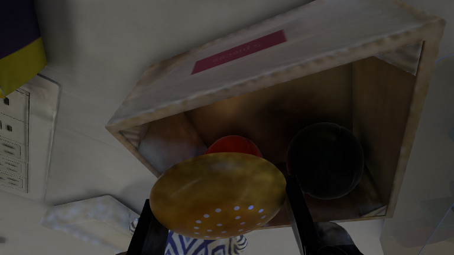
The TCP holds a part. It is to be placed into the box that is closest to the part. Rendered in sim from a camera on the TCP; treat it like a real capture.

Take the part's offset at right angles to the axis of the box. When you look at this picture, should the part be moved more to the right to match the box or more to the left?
right
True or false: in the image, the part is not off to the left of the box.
False
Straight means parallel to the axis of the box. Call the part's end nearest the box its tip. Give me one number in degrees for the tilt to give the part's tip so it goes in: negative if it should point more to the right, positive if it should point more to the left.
-10°
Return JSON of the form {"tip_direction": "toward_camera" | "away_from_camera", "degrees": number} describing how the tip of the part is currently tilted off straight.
{"tip_direction": "toward_camera", "degrees": 2}
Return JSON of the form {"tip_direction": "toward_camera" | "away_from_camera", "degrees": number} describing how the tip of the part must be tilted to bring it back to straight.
{"tip_direction": "away_from_camera", "degrees": 2}
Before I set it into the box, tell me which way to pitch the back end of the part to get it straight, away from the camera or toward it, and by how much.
Toward the camera by 2°
